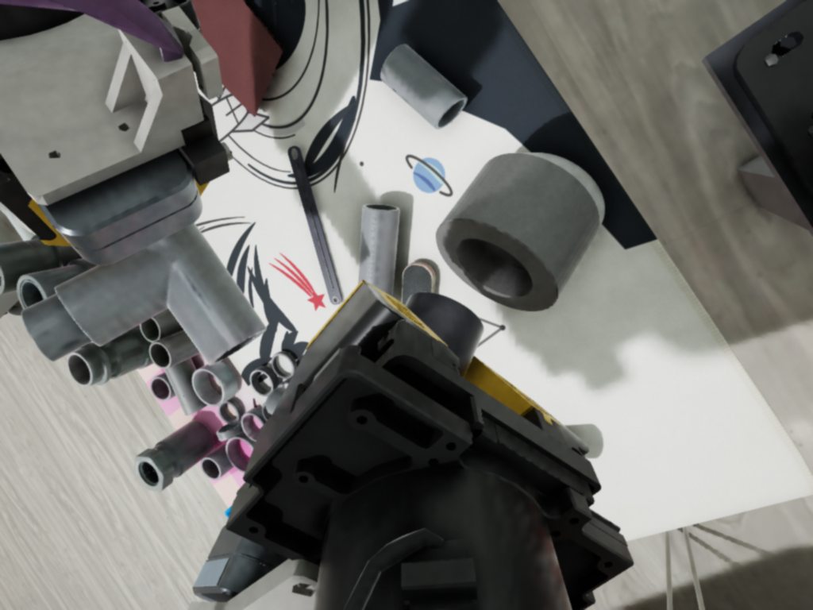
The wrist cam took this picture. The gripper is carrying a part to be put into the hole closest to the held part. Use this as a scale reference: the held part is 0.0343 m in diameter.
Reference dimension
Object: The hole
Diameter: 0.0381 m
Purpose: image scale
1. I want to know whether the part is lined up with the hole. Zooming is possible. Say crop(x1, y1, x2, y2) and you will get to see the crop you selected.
crop(340, 160, 570, 390)
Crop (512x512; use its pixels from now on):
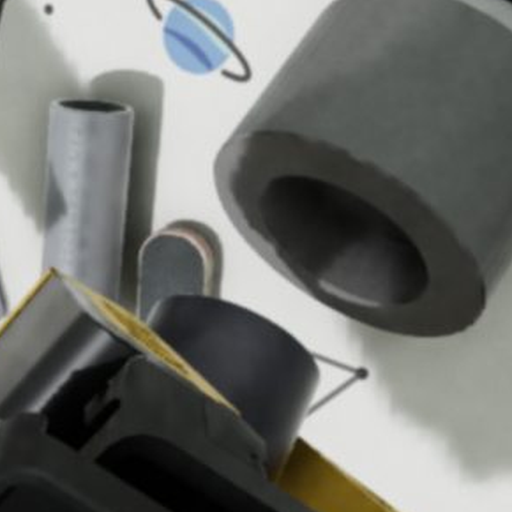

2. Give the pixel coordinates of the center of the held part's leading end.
(235, 346)

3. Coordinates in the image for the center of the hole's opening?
(340, 242)

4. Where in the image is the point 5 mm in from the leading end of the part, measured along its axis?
(225, 368)

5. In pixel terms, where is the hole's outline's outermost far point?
(316, 276)

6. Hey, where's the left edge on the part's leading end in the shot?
(154, 306)

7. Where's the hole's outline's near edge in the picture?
(369, 202)

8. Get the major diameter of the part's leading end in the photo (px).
182

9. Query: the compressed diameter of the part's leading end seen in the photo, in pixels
75

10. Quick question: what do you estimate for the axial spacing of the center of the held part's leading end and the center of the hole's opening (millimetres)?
31.1

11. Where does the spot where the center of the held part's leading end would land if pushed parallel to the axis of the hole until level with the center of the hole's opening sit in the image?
(318, 224)

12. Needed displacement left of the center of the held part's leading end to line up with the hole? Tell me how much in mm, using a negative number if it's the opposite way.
-5.6

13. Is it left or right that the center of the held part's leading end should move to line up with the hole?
Right

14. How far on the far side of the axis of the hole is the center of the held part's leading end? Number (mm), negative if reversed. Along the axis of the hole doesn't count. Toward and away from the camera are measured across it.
-1.4

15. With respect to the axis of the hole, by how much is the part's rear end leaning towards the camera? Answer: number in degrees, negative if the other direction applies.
5

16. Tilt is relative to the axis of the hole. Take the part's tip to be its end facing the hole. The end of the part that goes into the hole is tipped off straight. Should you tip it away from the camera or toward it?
toward

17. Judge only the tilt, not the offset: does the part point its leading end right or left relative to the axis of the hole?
Left

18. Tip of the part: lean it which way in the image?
Right

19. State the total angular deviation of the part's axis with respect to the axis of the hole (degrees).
9
